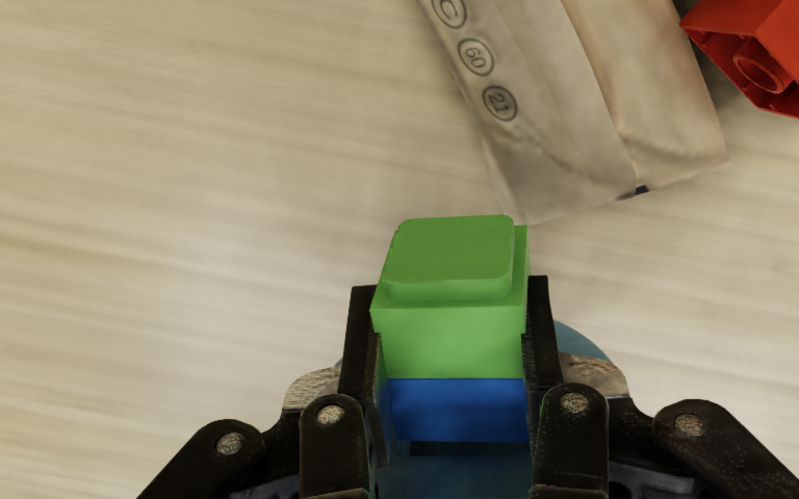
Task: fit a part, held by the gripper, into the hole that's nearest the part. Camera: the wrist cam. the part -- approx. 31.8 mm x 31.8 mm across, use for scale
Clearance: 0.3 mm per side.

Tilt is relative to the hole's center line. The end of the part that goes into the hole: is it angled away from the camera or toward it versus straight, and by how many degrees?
Toward the camera, 2°
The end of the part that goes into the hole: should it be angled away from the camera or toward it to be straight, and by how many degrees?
Away from the camera, 2°
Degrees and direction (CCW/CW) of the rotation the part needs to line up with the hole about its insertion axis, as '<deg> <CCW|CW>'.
4 CCW
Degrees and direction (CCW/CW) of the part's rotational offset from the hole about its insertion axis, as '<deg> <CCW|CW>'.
4 CW
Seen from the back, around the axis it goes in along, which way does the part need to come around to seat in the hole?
Counterclockwise
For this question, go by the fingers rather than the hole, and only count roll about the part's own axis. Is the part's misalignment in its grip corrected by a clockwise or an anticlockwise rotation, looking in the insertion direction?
Anticlockwise
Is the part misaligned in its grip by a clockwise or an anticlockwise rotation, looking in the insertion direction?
Clockwise
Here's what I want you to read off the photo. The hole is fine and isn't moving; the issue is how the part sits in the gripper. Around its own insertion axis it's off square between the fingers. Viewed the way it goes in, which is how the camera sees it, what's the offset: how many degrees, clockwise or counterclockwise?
6 degrees clockwise
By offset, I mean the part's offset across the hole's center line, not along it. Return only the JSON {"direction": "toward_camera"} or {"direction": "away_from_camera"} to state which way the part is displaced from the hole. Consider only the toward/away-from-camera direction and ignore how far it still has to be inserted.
{"direction": "toward_camera"}
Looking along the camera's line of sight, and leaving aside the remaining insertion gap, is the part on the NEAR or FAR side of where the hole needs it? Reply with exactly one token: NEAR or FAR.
NEAR
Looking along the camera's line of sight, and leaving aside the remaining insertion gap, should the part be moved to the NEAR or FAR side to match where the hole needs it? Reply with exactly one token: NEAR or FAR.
FAR
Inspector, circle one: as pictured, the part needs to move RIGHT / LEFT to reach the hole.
Left
